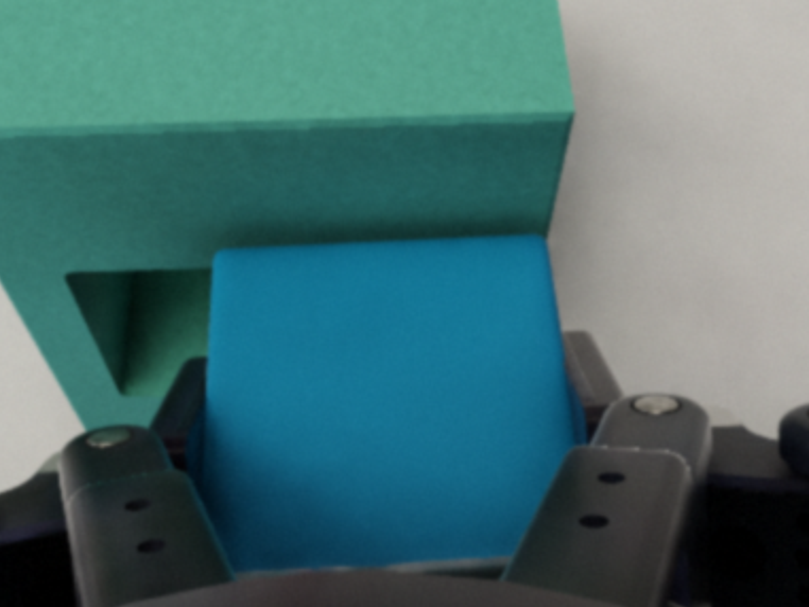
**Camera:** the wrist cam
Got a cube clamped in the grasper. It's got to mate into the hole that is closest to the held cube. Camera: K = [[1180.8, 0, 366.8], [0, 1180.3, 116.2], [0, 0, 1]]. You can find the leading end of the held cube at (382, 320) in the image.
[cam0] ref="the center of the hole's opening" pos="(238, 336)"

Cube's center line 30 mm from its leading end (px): (391, 498)
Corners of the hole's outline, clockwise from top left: (61, 272), (381, 263), (383, 389), (121, 397)
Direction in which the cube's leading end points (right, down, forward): [-0.04, -0.78, 0.63]
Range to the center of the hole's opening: 21.3 cm
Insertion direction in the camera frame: [-0.02, -0.81, 0.58]
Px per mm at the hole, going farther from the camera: 2.4
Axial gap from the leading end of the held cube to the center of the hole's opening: 4 mm
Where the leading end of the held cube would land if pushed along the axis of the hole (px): (382, 297)
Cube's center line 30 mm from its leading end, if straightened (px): (389, 502)
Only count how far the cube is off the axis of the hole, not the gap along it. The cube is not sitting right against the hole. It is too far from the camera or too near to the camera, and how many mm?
Too near to the camera, by 15 mm.
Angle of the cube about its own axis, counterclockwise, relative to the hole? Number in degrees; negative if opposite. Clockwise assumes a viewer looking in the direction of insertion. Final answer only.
1
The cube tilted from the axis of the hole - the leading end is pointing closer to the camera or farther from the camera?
Farther
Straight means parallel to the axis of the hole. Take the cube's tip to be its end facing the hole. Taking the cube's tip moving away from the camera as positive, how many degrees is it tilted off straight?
4°
